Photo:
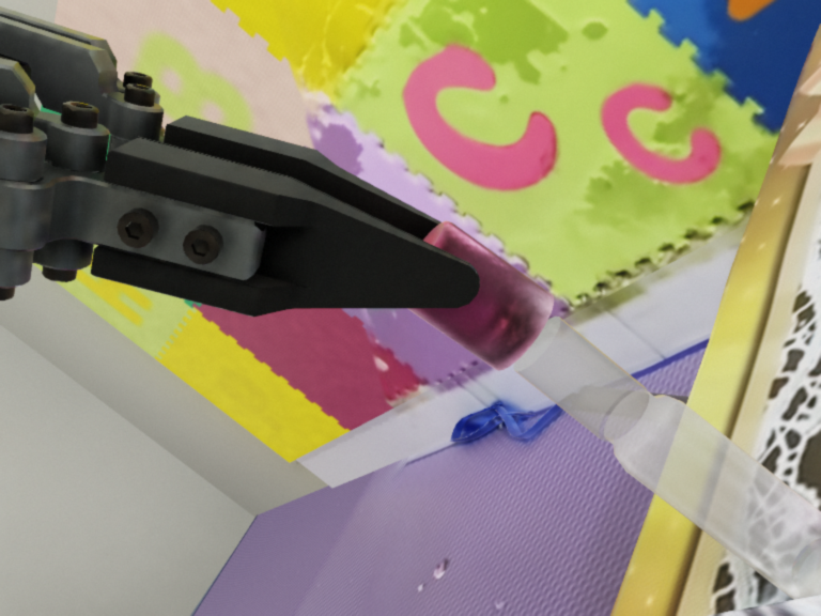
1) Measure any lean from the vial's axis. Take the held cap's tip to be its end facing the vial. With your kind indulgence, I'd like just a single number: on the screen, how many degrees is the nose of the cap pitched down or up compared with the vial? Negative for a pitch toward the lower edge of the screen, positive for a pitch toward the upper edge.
+3°

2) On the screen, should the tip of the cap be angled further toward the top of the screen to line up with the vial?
No
